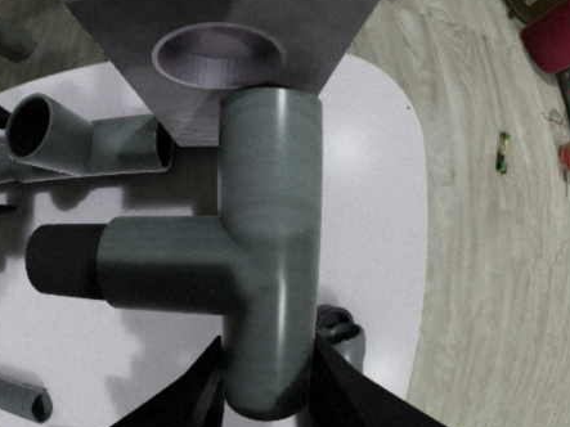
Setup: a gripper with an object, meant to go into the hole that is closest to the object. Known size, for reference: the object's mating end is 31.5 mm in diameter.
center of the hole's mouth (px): [219, 61]
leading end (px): [271, 103]
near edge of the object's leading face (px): [276, 86]
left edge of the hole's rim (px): [159, 65]
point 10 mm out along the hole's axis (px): [217, 94]
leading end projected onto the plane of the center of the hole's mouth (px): [270, 87]
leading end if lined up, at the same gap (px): [218, 79]
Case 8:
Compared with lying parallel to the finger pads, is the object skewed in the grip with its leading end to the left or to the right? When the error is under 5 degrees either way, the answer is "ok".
ok
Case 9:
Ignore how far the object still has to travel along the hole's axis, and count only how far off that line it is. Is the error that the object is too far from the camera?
Yes
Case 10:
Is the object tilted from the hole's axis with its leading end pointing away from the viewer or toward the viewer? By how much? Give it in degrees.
toward, 6.7 degrees
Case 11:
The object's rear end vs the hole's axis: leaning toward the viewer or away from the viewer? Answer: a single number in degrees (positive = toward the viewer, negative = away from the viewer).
-6.7
